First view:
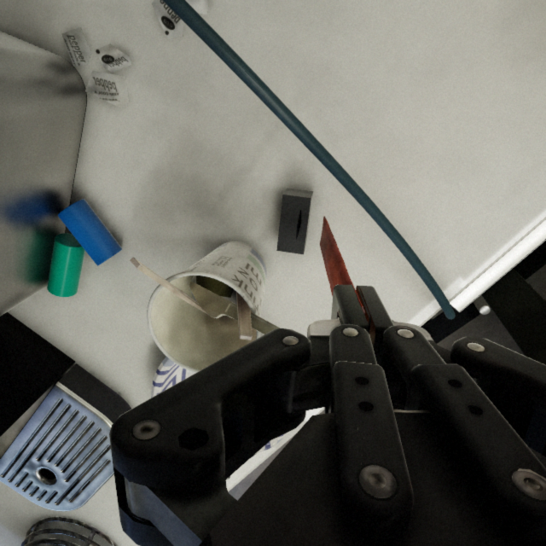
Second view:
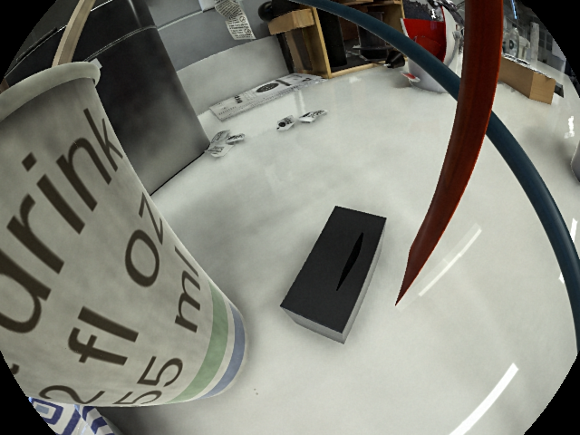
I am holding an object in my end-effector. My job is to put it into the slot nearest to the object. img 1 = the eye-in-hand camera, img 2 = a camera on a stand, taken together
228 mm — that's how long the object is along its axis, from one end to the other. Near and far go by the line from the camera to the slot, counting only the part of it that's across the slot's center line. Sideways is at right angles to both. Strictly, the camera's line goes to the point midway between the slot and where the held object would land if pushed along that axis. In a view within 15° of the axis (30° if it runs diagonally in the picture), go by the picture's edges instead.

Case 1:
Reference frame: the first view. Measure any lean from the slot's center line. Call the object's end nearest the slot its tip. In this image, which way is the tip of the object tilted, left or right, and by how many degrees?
Left, 4 degrees

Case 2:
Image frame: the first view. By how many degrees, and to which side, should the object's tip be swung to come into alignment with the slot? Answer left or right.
4 degrees, right

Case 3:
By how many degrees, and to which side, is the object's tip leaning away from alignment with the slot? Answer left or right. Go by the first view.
4 degrees, left

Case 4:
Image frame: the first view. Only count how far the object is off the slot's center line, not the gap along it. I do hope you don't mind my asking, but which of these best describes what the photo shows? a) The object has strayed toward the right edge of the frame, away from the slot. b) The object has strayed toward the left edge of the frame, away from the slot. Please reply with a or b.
a

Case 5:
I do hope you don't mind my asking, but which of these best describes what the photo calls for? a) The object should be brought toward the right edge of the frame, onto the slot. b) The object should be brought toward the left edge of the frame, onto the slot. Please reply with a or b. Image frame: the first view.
b

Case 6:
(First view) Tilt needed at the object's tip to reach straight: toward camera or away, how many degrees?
Toward, 8°
